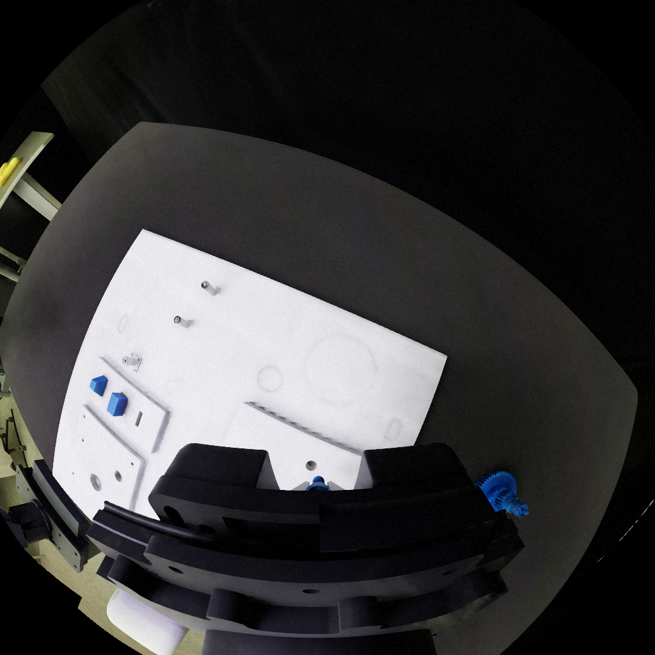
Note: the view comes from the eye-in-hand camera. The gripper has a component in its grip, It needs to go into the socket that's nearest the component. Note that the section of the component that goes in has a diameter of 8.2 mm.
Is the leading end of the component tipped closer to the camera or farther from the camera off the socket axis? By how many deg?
Farther, 2°
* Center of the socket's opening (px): (311, 465)
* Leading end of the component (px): (318, 481)
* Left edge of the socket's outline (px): (305, 465)
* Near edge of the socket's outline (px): (311, 460)
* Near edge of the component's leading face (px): (319, 475)
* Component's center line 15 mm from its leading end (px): (318, 488)
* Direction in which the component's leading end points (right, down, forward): [-0.03, 0.27, 0.96]
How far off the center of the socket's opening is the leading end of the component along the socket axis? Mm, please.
Hard to tell from this far: roughly 16 to 39 mm. A closer look would help.
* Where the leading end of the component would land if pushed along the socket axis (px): (319, 466)
